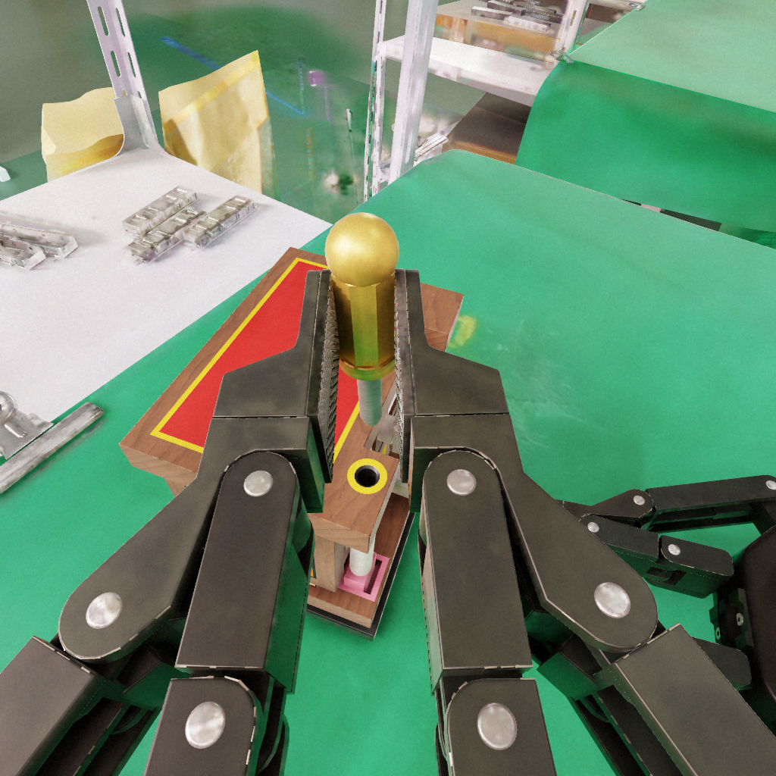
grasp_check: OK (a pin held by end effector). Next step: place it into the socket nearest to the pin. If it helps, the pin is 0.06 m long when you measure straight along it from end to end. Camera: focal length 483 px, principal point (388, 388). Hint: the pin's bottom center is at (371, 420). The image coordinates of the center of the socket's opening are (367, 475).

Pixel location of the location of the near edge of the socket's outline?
(366, 485)

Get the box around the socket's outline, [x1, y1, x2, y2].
[356, 466, 378, 485]

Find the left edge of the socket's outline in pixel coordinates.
(356, 474)

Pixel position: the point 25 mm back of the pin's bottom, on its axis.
(368, 356)

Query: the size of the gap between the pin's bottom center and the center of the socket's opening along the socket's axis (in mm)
32.6

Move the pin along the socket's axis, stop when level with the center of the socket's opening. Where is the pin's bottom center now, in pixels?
(366, 480)

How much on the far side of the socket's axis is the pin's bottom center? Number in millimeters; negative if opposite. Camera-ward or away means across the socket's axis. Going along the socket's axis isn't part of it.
-1.6

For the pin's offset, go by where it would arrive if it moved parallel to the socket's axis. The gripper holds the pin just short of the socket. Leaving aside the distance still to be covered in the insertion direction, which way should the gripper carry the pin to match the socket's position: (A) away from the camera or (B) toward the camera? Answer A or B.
A

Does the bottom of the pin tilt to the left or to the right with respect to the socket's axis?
Right

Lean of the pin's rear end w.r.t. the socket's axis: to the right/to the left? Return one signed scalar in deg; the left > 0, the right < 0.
5
